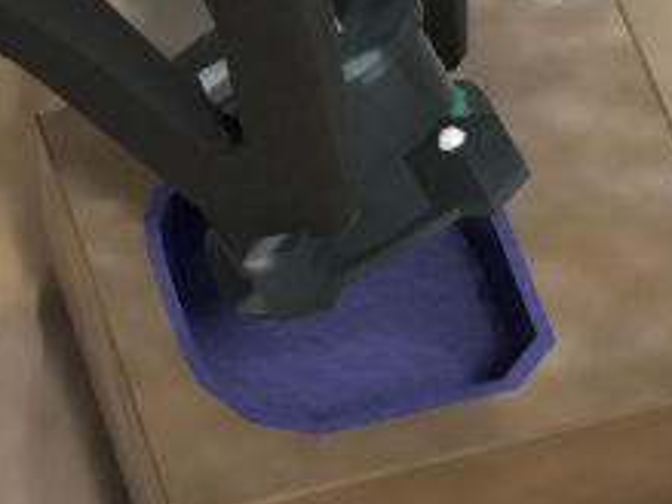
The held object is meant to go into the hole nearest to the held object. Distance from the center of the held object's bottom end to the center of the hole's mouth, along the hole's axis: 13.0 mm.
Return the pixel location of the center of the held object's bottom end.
(363, 209)

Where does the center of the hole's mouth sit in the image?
(341, 274)

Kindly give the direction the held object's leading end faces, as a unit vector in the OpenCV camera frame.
[0.50, 0.76, 0.41]

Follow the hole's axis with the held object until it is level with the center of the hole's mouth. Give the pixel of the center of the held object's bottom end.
(365, 281)

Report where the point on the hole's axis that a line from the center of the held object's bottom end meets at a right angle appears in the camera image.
(338, 202)

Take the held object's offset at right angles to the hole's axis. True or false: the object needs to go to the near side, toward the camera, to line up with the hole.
False

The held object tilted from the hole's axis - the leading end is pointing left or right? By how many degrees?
right, 26 deg

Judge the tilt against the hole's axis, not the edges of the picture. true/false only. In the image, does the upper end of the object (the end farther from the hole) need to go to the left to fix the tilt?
false

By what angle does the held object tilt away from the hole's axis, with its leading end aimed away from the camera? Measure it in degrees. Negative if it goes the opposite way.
-25

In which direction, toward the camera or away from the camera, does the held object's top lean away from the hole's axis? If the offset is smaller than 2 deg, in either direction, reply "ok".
away
